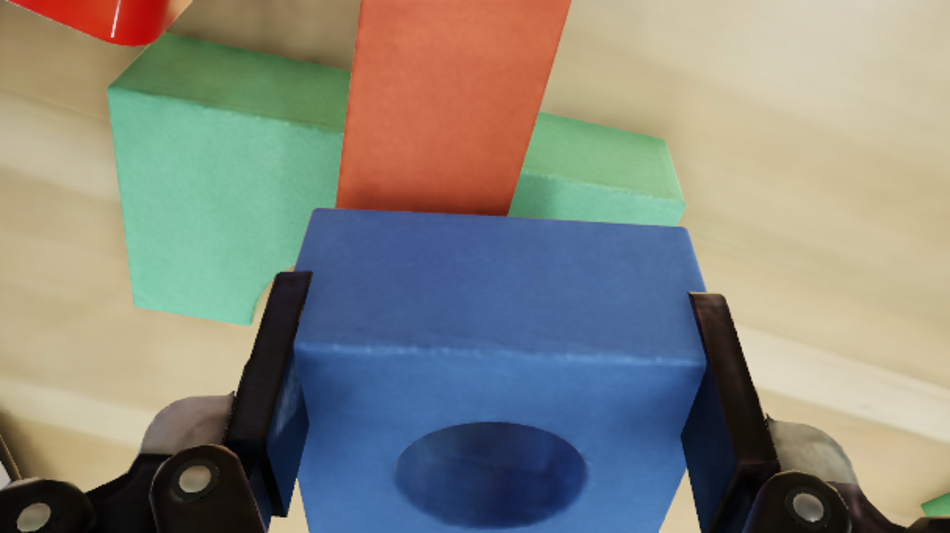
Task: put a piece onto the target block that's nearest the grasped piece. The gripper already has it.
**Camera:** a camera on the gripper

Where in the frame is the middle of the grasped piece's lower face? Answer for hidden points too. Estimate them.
(491, 341)
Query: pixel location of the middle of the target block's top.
(402, 321)
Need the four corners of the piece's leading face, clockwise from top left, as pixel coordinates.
(311, 203), (690, 223), (622, 441), (340, 431)
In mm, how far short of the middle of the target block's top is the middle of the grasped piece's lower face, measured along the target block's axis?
6.1 mm
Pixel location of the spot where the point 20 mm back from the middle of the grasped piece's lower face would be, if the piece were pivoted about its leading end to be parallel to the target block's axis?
(489, 406)
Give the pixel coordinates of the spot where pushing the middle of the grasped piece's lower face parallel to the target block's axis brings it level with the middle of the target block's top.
(491, 323)
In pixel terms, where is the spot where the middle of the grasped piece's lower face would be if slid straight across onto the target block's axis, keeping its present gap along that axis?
(399, 338)
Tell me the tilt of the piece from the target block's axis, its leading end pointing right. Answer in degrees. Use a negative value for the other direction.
-1
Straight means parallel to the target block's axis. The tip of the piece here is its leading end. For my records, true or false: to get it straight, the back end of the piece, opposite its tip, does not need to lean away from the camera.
True
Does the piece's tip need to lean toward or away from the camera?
It needs to lean away from the camera.
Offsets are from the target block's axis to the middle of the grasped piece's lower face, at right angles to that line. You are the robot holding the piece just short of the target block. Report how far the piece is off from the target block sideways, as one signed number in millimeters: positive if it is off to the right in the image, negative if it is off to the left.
+21.3 mm
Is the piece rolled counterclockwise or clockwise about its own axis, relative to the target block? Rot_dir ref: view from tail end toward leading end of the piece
Counterclockwise
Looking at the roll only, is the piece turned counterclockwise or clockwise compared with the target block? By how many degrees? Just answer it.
8 deg counterclockwise
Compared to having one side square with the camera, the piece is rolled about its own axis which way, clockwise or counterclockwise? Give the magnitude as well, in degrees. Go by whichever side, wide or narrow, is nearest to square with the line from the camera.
3 deg clockwise
